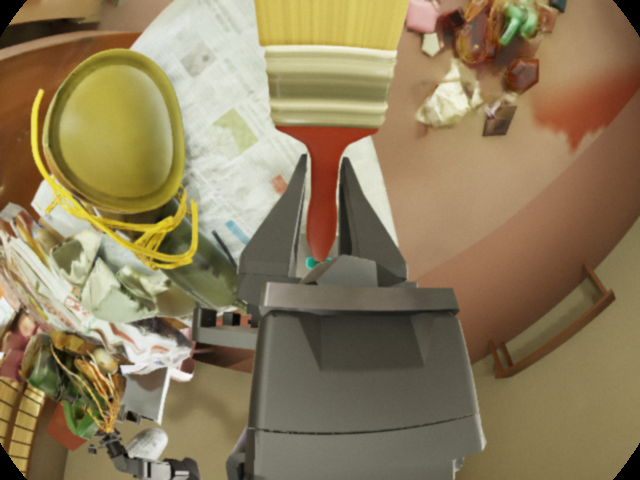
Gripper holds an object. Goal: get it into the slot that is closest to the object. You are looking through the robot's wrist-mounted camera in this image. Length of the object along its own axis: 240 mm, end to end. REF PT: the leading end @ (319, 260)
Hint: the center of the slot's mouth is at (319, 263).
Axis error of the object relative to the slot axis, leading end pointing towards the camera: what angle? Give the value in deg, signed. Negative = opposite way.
1
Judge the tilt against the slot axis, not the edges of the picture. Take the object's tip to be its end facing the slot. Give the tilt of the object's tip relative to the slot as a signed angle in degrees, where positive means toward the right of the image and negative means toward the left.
+5°
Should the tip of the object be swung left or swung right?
It should be swung left.
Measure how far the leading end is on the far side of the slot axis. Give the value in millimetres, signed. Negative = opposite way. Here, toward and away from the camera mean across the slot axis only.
-2
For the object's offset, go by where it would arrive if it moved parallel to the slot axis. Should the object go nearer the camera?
No
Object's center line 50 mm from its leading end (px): (321, 227)
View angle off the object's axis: 29 degrees
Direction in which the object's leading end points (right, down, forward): [-0.03, 0.55, 0.84]
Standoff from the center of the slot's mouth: 11 mm
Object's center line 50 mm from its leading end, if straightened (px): (327, 229)
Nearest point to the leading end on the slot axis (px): (321, 258)
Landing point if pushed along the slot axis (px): (318, 265)
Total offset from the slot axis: 2 mm
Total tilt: 5 degrees
